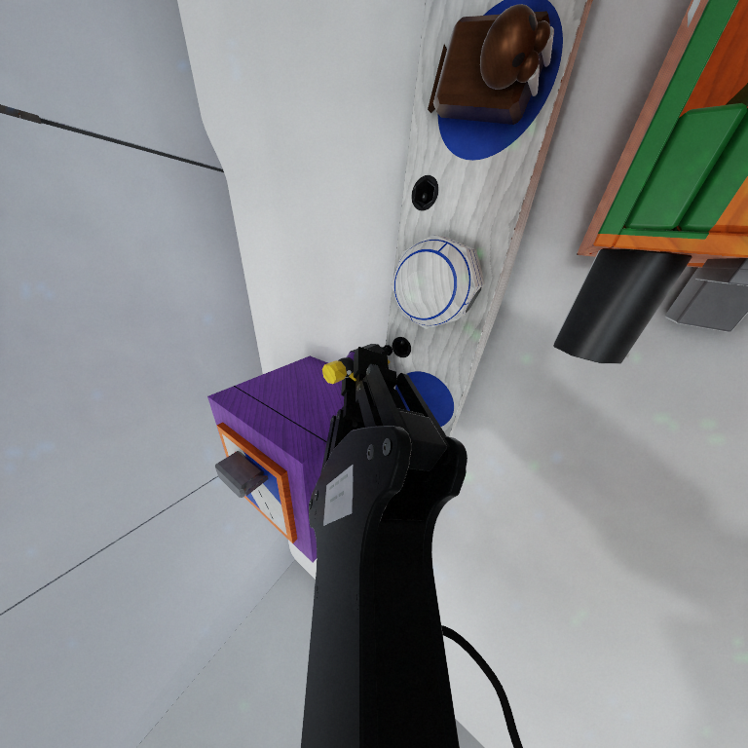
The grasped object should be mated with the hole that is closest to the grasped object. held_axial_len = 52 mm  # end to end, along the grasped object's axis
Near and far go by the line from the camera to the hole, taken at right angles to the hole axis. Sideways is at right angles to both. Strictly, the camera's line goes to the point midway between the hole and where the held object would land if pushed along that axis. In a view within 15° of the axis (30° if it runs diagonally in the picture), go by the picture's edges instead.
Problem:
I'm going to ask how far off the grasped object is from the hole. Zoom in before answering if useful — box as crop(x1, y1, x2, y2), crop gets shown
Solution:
crop(330, 310, 430, 410)
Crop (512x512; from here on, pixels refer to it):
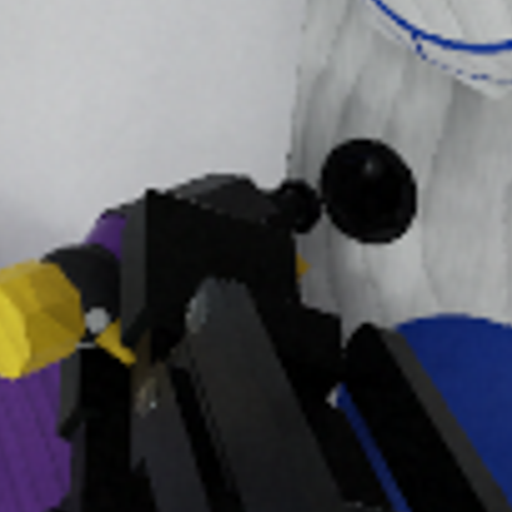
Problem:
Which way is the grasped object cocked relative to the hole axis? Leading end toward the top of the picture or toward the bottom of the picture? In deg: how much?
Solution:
4° down
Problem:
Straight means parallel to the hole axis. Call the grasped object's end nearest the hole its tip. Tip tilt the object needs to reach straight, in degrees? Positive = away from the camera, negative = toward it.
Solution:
+5°
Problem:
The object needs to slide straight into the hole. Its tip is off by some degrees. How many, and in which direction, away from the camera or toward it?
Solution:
5 degrees, toward the camera.
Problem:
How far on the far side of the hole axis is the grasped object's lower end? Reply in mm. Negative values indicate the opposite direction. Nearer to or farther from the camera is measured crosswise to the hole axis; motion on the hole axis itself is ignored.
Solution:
7.7
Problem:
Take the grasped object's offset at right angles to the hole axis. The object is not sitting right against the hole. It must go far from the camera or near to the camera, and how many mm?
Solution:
Near to the camera, by 7.7 mm.
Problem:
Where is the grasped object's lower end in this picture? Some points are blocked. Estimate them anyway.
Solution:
(307, 202)
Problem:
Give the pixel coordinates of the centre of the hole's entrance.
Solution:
(367, 192)
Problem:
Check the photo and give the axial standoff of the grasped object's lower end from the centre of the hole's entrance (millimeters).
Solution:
1.3
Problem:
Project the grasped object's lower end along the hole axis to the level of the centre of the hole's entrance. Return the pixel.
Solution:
(312, 199)
